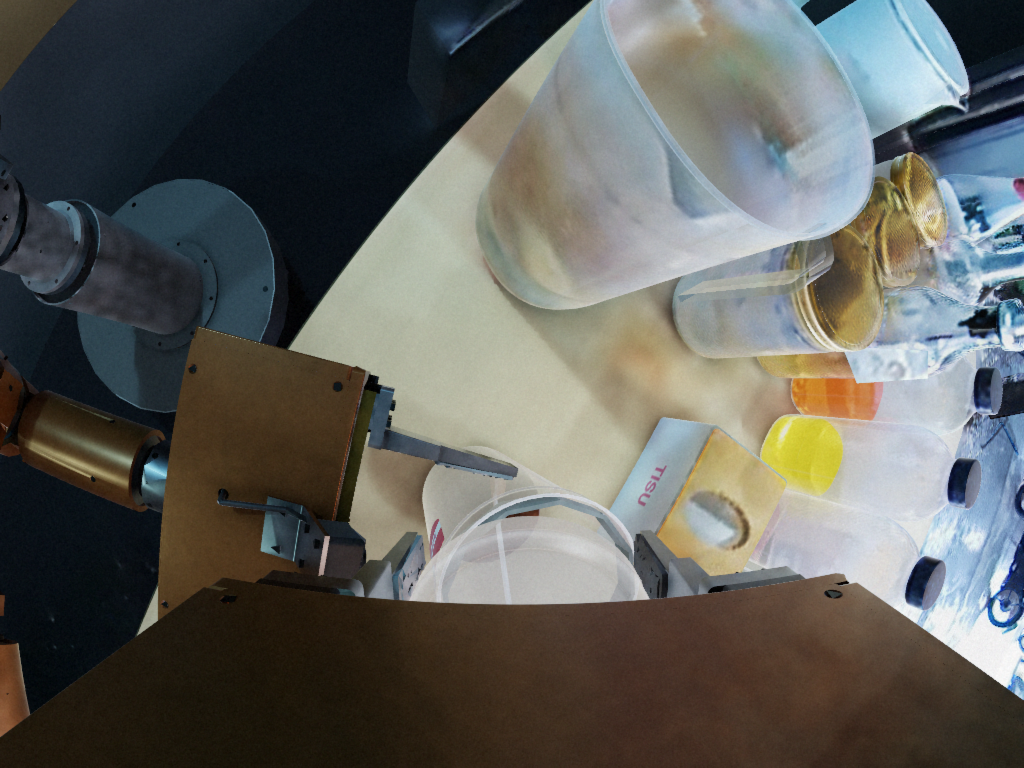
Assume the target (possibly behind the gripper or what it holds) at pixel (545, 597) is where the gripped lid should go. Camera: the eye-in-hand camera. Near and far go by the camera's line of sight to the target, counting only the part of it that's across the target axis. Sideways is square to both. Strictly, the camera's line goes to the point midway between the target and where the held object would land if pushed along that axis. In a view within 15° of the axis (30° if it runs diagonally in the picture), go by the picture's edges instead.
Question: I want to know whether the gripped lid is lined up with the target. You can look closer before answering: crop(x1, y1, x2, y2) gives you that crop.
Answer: crop(270, 328, 710, 768)
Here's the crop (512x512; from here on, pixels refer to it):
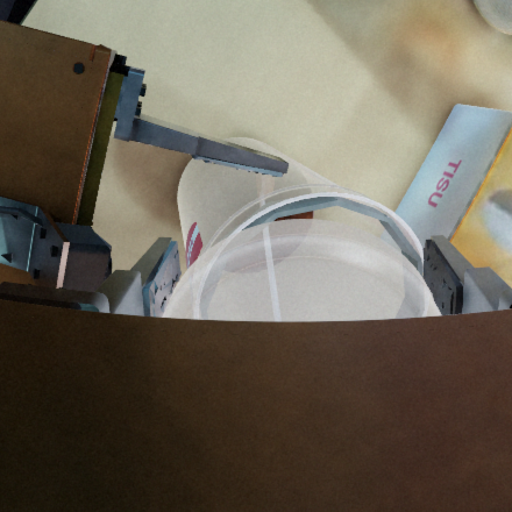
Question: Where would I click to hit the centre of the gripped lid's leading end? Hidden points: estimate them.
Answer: (301, 348)
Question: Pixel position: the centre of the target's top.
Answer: (320, 313)
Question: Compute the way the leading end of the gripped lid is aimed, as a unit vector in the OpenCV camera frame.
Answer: [0.01, -0.02, 1.00]
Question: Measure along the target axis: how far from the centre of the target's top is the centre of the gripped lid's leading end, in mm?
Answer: 17.6 mm
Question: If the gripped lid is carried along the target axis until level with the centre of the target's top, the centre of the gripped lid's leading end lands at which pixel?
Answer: (288, 326)
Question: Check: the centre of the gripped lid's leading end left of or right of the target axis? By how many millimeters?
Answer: left, 12.8 mm
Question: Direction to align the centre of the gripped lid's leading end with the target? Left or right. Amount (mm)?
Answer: right, 12.8 mm
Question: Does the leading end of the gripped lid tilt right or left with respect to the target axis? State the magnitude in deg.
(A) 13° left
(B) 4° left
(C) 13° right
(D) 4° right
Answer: C
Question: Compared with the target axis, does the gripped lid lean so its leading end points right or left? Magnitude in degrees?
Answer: right, 13°
